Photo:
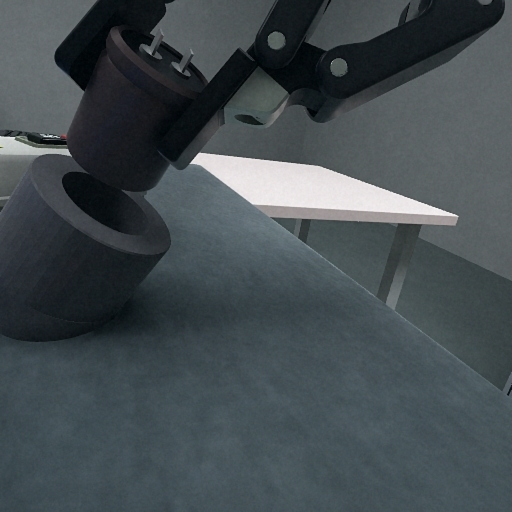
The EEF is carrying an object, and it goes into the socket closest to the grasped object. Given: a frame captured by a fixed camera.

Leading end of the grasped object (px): (114, 159)
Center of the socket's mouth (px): (108, 203)
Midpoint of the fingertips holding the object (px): (121, 122)
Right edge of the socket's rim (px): (149, 228)
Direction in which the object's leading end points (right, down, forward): [-0.59, 0.64, 0.50]
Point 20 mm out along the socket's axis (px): (139, 160)
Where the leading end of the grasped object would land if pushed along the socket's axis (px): (92, 192)
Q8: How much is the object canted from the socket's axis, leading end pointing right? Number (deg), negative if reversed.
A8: +5
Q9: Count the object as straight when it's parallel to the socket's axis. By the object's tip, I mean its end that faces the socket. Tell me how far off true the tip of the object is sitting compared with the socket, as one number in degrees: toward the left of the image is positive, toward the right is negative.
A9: -5°
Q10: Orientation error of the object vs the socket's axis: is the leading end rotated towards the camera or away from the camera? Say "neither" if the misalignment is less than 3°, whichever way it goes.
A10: Away
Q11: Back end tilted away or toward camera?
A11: toward
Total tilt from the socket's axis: 13°
